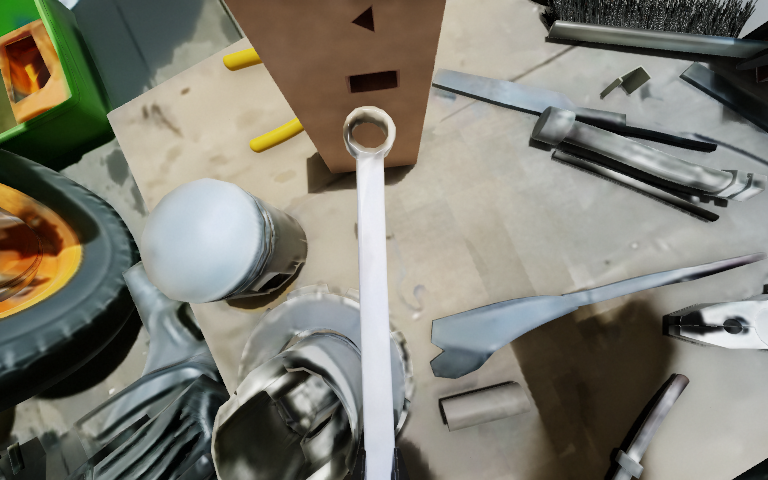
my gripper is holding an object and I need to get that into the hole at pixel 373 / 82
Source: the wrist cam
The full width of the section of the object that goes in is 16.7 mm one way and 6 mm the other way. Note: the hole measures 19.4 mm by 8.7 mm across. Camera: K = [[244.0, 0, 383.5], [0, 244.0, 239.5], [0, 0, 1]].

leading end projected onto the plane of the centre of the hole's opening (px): (363,51)
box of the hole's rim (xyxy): [346, 69, 397, 93]
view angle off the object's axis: 56.7 deg
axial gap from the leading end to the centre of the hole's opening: 22.5 mm
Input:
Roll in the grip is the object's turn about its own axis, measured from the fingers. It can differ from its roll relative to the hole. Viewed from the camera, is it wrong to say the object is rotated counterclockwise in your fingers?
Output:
Yes
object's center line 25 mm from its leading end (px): (371,185)
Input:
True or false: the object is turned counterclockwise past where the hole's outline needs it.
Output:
False
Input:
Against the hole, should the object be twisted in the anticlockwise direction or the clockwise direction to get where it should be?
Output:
anticlockwise
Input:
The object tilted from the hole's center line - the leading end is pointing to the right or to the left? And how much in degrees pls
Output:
3.8 deg right
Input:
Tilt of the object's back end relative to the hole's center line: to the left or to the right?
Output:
left
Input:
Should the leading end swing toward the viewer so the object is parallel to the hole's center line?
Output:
no
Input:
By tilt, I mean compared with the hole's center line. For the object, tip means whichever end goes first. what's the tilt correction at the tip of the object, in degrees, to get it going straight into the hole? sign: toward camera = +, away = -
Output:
-3.2°
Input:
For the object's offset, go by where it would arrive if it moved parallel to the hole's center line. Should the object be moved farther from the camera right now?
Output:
Yes
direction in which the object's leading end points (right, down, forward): [-0.03, -1.00, 0.09]
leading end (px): (368,111)
